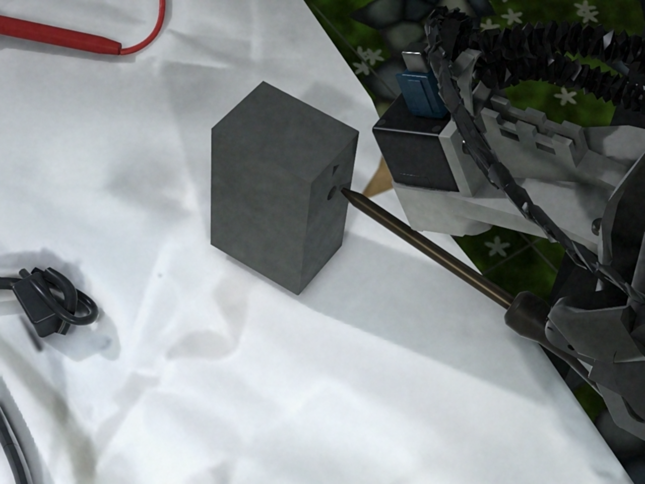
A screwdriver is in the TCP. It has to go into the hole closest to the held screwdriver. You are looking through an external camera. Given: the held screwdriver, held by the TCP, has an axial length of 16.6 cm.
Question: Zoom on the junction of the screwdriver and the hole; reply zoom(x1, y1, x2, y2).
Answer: zoom(300, 150, 400, 250)
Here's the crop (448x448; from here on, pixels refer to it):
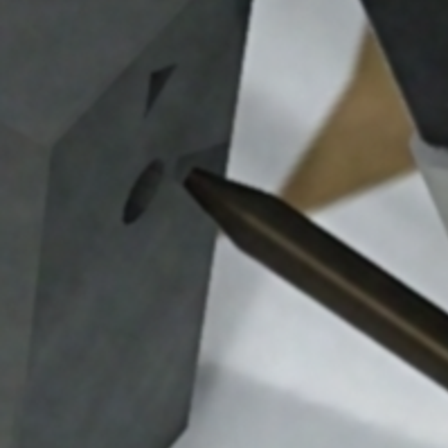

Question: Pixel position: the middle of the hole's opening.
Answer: [143, 191]

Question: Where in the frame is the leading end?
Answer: [188, 176]

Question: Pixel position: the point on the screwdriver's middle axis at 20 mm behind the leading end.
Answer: [378, 305]

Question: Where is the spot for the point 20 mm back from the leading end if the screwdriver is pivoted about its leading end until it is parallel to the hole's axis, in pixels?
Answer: [384, 283]

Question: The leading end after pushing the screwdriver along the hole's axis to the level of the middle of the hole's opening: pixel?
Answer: [167, 164]

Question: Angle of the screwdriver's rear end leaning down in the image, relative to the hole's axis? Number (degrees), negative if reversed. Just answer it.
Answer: 5

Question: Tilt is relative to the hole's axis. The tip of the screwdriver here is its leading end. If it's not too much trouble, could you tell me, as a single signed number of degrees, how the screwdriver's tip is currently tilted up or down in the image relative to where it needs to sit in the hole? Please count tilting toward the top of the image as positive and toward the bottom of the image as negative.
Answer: +5°

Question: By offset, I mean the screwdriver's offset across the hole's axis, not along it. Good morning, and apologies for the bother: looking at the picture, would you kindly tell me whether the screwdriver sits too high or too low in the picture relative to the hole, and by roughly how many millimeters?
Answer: Too high, by 3.0 mm

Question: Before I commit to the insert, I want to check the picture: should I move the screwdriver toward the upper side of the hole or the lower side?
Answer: Move it toward the lower side in the picture.

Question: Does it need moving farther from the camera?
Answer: No.

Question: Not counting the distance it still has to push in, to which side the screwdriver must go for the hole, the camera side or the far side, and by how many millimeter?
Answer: To the camera side, 2.4 mm.

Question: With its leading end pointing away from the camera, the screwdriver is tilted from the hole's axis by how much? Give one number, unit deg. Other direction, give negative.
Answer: -7

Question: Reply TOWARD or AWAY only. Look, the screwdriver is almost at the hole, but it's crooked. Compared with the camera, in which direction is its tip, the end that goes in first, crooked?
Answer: TOWARD
